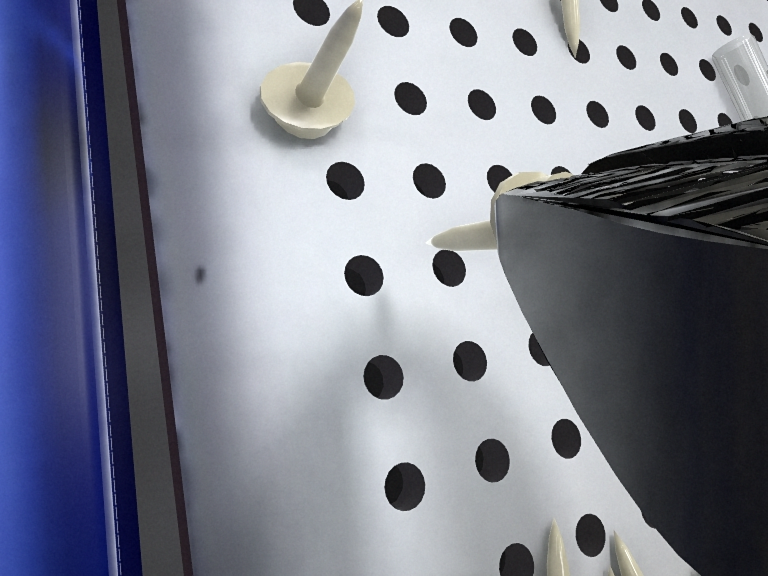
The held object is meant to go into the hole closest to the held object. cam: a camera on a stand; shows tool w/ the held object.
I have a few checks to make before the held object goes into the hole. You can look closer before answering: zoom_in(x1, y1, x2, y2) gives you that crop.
zoom_in(280, 100, 550, 370)
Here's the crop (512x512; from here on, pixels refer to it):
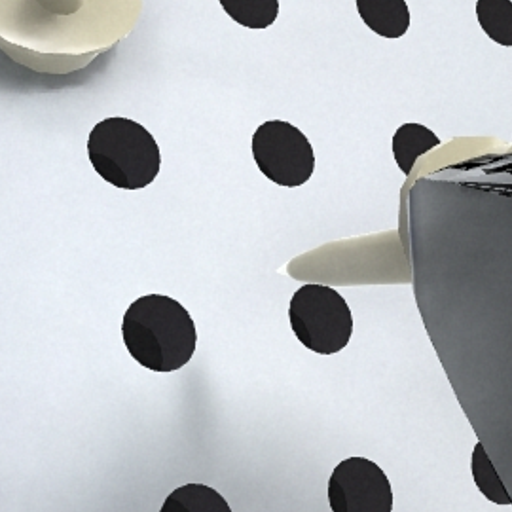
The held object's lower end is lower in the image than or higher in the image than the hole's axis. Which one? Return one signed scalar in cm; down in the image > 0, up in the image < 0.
-0.34
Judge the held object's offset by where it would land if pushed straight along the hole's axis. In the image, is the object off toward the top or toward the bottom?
Top
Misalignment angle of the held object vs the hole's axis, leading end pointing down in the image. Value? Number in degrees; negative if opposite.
-14
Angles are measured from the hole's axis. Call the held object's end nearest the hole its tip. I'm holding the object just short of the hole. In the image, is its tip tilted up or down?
Up
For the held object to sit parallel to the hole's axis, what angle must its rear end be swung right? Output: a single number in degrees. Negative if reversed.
-8
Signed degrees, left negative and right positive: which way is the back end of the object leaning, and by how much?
+8°
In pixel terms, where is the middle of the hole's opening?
[159, 332]
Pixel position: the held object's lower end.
[274, 271]
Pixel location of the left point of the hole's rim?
[121, 327]
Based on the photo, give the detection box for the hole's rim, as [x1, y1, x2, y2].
[122, 294, 196, 371]
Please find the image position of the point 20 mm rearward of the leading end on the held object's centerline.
[396, 256]
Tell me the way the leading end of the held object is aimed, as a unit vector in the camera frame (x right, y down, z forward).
[-0.53, 0.00, 0.85]
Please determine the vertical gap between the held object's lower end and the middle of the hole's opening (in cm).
1.73 cm
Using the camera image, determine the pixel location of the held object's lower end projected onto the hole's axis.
[220, 290]
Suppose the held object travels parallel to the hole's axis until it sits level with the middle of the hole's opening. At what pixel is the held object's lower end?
[209, 314]
